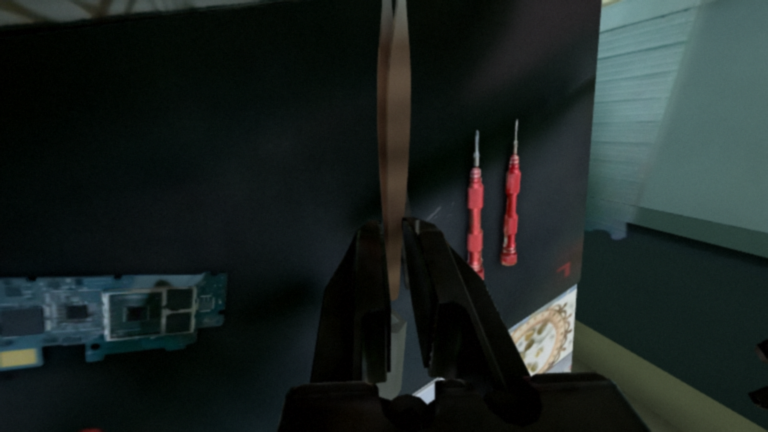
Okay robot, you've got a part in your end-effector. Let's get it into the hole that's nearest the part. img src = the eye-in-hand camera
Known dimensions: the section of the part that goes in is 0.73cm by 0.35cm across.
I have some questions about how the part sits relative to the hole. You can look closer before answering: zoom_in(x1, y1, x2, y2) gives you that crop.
zoom_in(350, 240, 470, 360)
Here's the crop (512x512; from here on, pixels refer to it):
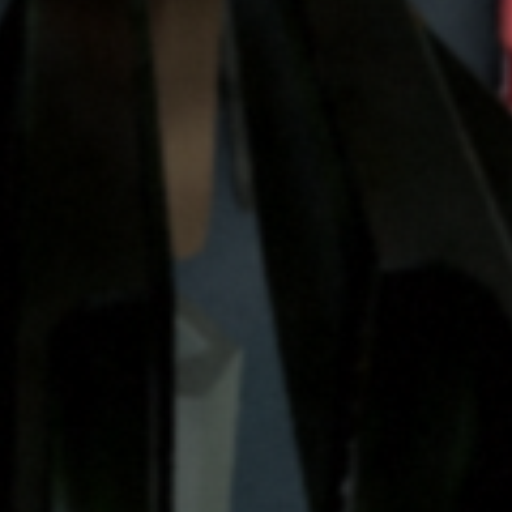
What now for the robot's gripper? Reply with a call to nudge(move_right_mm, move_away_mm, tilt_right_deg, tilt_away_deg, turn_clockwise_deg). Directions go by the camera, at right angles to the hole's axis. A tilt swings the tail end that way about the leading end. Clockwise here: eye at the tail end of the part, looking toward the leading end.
nudge(-2.5, -2.8, 3, 12, 0)
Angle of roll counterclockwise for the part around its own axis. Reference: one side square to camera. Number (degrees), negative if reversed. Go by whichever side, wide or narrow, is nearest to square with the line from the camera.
+34
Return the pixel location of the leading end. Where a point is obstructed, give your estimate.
(184, 248)
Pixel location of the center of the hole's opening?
(155, 345)
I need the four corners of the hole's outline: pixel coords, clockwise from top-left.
(108, 344), (176, 320), (203, 346), (133, 373)
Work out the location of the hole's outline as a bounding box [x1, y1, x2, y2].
[108, 320, 203, 373]
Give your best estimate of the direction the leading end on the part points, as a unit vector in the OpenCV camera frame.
[0.02, 0.89, 0.46]
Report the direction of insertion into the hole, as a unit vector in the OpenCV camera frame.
[-0.05, 0.96, 0.27]
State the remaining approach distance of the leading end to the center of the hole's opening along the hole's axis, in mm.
11 mm
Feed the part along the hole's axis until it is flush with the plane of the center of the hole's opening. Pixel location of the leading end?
(179, 331)
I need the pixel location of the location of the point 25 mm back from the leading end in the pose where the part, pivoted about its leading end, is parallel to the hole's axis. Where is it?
(198, 40)
